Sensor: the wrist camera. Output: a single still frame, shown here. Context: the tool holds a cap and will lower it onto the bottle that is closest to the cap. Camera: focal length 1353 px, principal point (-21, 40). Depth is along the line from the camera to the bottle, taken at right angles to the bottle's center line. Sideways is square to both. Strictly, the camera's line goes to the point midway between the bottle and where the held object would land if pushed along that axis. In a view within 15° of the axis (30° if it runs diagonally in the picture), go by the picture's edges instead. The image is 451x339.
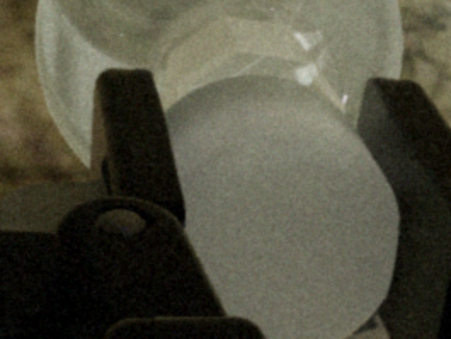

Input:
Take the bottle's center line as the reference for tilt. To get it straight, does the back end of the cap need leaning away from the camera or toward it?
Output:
Toward the camera

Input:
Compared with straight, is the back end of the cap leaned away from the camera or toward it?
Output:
Away from the camera

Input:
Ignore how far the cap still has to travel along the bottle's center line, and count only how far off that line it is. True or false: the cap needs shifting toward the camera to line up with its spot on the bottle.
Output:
True

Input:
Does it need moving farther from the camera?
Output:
No.

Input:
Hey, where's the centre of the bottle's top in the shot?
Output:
(256, 127)

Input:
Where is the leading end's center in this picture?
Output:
(248, 184)

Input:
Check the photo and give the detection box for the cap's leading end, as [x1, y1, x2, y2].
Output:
[131, 74, 366, 289]

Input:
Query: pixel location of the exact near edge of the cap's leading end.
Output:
(203, 84)

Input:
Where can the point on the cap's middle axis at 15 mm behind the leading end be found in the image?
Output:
(272, 237)

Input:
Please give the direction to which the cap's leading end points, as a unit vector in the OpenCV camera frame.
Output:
[0.02, -0.30, 0.96]

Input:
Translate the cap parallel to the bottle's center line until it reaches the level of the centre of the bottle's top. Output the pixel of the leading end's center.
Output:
(236, 153)

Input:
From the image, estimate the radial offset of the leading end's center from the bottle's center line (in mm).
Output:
4 mm
